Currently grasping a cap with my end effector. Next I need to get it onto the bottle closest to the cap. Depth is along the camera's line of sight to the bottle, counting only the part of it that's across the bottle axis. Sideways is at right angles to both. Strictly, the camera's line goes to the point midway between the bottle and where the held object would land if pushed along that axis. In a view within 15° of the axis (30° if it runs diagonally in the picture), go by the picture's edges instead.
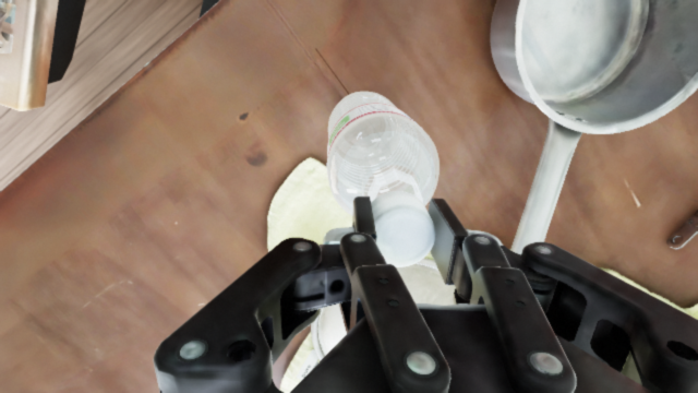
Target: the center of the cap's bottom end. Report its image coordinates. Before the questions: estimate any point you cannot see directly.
(395, 221)
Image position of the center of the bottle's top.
(397, 202)
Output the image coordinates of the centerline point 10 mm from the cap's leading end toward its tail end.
(398, 231)
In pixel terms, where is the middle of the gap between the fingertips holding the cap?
(395, 216)
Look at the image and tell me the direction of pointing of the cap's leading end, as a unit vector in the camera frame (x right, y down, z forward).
[-0.04, -0.36, 0.93]
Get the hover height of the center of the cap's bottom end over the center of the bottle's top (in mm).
3 mm
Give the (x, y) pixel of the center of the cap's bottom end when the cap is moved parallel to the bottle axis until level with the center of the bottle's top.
(394, 218)
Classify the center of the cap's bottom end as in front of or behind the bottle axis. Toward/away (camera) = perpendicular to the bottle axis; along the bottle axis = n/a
behind
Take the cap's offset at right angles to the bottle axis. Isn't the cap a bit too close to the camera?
No
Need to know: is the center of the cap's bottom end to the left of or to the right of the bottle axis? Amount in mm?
left, 4 mm
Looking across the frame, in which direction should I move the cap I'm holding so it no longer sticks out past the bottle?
To the right.
